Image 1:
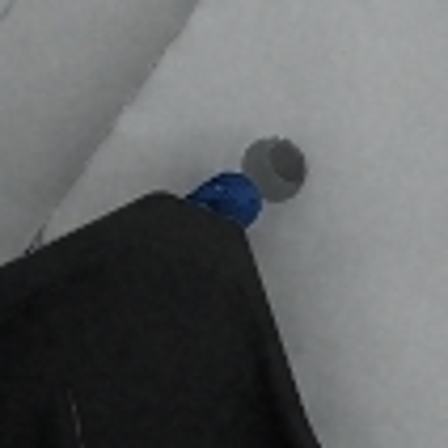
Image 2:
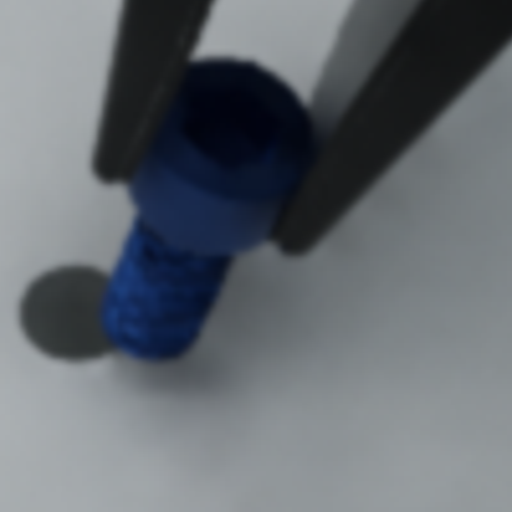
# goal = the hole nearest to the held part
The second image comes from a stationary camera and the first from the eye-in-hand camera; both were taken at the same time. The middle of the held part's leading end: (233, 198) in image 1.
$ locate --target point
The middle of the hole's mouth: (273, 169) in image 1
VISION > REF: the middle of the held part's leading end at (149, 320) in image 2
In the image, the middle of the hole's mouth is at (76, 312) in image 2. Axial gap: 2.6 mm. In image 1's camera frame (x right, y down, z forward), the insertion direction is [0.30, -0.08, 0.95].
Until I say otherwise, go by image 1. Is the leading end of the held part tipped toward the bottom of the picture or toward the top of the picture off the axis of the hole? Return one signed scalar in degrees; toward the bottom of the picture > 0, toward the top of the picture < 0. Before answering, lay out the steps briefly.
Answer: Leading end at (233, 198)
10 mm back along its center line: (201, 224)
If it were straight, that would be at (209, 214)
The difference has a component of 10.9 px toward the bottom of the picture
At about 7.84 px/mm, that's 10.9 / 7.84 = 1.4 mm
Its rear end leans asin(1.4 / 10) = 8° that way, so its leading end points toward the top of the picture
So: -8
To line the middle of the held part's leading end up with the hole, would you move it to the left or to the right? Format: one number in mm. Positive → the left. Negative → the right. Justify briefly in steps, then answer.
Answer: Leading end at (233, 198), hole at (273, 169)
Gap along the axis ≈ 2.6 mm
Pushed straight in, it lands at (239, 195)
Its miss has a component of 34.0 px to the left
Scale that way ≈ 6.96 px/mm
Offset = 34.0 / 6.96 = 4.9 mm
So: -4.9
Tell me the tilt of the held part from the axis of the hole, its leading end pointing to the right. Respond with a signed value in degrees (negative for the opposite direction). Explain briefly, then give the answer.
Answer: Leading end at (233, 198)
10 mm back along its center line: (201, 224)
If it were straight, that would be at (209, 214)
The difference has a component of 9.2 px to the left
At about 7.54 px/mm, that's 9.2 / 7.54 = 1.2 mm
Its rear end leans asin(1.2 / 10) = 7° that way, so its leading end points to the right
So: 7
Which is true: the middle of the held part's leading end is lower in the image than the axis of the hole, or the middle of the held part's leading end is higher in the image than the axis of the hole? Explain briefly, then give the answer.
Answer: Leading end at (233, 198), hole at (273, 169)
Gap along the axis ≈ 2.6 mm
Pushed straight in, it lands at (239, 195)
Its miss has a component of 27.8 px toward the bottom of the picture
Scale that way ≈ 7.14 px/mm
Offset = 27.8 / 7.14 = 3.9 mm
So: lower
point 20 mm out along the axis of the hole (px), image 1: (228, 198)
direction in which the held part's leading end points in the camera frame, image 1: [0.41, -0.22, 0.88]
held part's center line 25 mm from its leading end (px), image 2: (222, 150)
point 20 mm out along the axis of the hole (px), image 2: (80, 168)
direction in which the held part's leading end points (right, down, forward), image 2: [-0.23, 0.56, 0.79]
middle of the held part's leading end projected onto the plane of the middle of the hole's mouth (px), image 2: (148, 338)
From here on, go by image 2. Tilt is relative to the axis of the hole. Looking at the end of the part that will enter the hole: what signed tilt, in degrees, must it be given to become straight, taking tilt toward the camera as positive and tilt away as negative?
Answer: 2°
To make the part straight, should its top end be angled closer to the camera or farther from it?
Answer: It should be angled farther from the camera.
